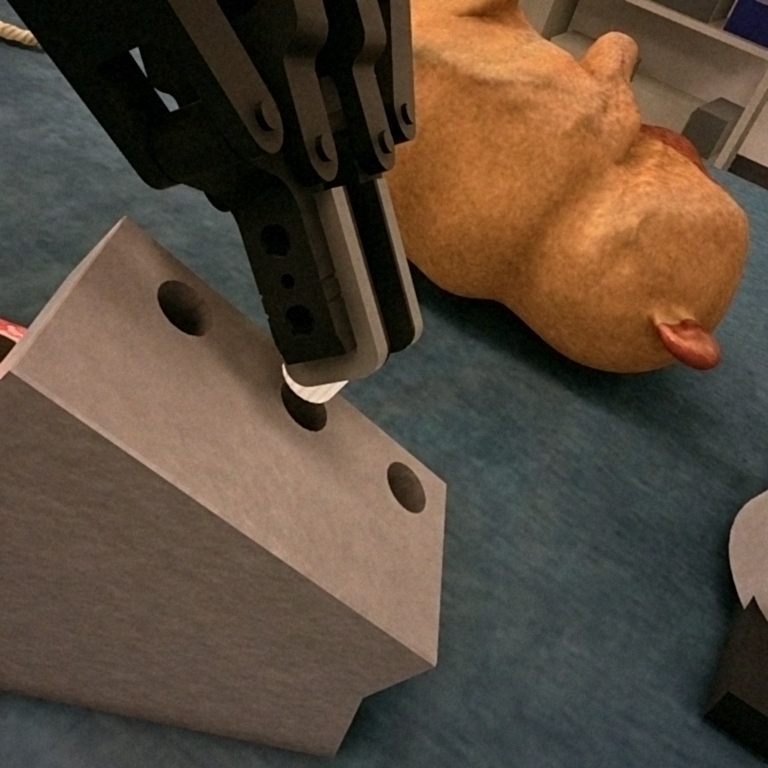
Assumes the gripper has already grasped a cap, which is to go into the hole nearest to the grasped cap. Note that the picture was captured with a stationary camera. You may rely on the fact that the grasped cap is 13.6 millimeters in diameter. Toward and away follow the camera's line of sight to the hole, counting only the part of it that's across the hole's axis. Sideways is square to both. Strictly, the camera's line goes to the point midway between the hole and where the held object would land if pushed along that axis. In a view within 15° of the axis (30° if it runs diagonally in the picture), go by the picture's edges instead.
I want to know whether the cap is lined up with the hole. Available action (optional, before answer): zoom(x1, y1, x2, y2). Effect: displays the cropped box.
zoom(230, 310, 380, 460)
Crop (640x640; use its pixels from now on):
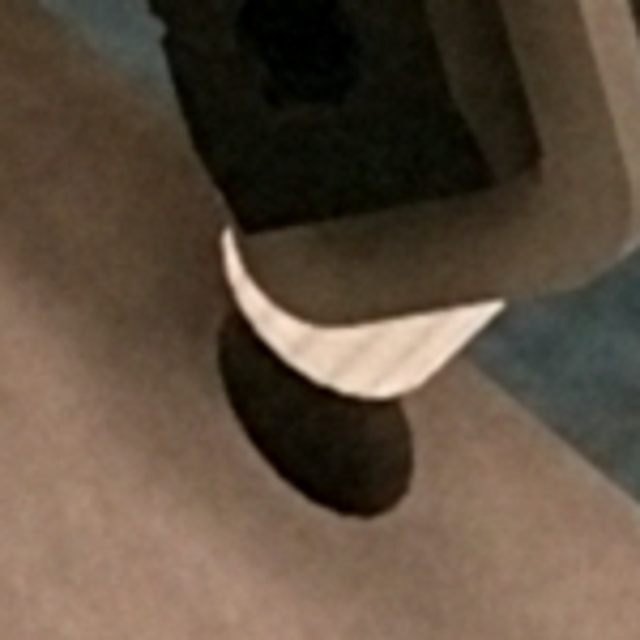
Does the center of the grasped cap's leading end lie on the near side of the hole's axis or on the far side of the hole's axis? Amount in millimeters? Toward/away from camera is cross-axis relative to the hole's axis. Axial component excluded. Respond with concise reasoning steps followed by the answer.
Leading end at [315, 306], hole at [317, 402]
Gap along the axis ≈ 5.8 mm
Pushed straight in, it lands at [245, 358]
Its miss has a component of 32.2 px to the near side
Scale that way ≈ 10.52 px/mm
Offset = 32.2 / 10.52 = 3.1 mm
Final answer: Near side, 3.1 mm
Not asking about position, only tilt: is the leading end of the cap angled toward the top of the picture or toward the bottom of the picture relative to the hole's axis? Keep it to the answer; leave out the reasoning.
Down
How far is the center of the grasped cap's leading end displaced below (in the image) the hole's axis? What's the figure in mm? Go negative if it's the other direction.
-4.3
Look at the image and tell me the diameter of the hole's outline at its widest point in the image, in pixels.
261 px
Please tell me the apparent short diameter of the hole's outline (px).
150 px
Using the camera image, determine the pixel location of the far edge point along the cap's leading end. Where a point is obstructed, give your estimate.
[371, 267]
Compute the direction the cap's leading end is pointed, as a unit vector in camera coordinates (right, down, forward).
[-0.64, 0.59, 0.49]
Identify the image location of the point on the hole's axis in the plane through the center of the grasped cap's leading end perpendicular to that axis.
[388, 351]
